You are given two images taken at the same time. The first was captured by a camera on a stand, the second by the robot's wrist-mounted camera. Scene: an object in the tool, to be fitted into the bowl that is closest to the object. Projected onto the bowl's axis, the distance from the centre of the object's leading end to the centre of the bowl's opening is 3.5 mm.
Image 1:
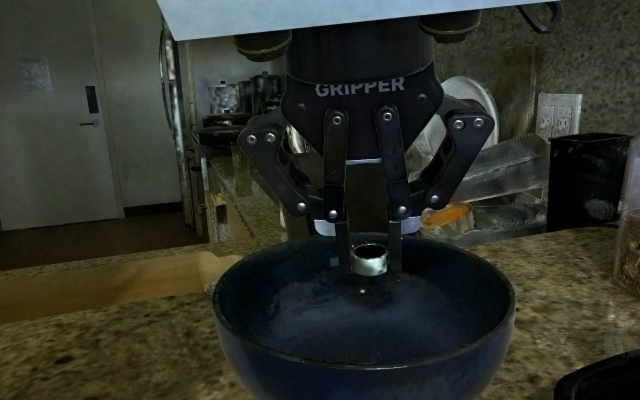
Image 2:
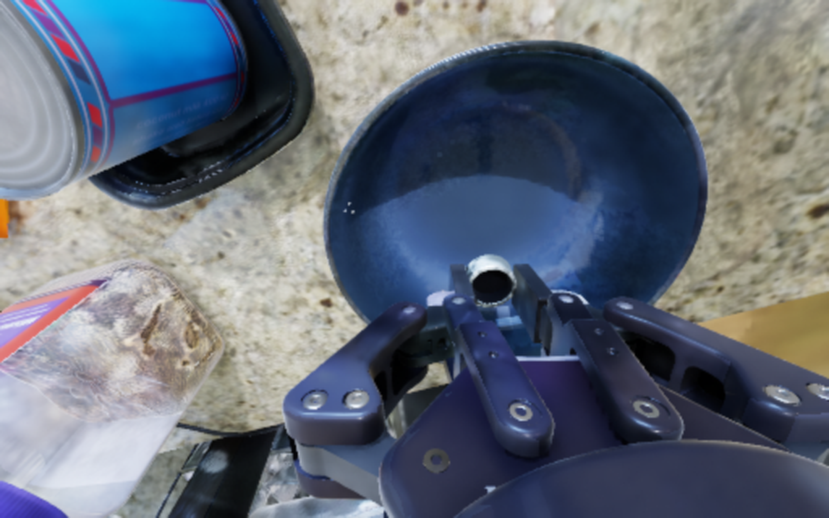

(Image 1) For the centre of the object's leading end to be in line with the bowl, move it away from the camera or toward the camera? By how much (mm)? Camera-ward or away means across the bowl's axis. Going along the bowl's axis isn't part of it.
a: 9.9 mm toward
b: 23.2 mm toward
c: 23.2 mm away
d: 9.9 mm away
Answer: a
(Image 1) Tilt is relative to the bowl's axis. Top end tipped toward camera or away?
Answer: toward
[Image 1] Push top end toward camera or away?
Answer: away
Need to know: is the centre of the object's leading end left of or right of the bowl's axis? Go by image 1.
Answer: right
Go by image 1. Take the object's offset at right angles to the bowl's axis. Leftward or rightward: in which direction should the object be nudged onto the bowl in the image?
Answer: Leftward
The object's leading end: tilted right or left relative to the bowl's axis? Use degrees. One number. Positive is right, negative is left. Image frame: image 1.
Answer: 2
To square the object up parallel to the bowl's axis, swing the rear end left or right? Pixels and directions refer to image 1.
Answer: right
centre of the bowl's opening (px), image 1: (359, 278)
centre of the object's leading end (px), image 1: (370, 266)
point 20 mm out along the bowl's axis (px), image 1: (359, 247)
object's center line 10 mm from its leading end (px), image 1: (369, 252)
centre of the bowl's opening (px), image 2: (502, 255)
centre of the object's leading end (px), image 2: (487, 275)
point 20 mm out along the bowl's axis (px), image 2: (509, 280)
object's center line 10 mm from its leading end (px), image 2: (491, 286)
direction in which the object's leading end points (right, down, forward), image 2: [0.01, -0.49, 0.87]
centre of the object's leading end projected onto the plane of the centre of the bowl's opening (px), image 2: (486, 271)
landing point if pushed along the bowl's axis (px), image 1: (370, 271)
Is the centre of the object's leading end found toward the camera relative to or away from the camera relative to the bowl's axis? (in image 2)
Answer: away
